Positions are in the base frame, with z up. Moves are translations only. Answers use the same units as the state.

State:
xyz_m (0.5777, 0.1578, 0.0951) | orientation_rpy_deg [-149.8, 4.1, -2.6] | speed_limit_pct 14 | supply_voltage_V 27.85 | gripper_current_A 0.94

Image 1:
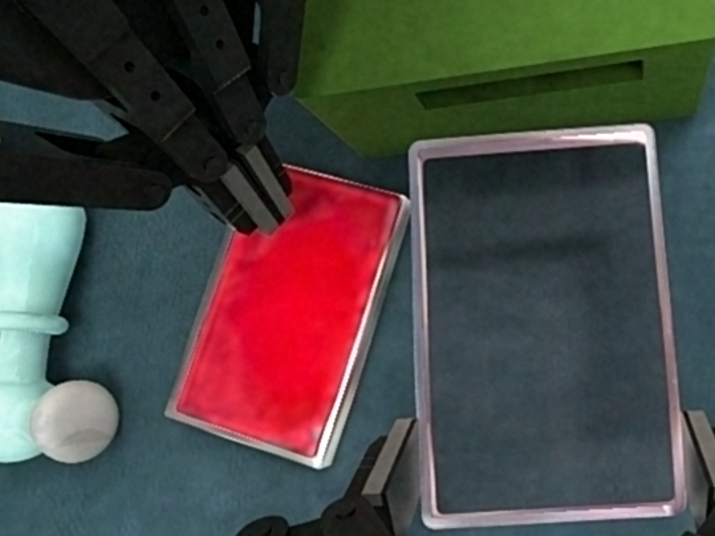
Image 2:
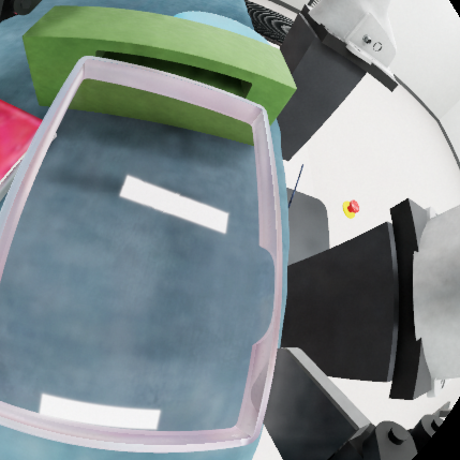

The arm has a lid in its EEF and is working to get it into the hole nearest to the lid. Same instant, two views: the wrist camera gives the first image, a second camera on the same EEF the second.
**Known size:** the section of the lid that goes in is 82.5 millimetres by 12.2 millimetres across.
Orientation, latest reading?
[-149.8, 4.1, -2.6]

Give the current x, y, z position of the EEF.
(0.5777, 0.1578, 0.0951)
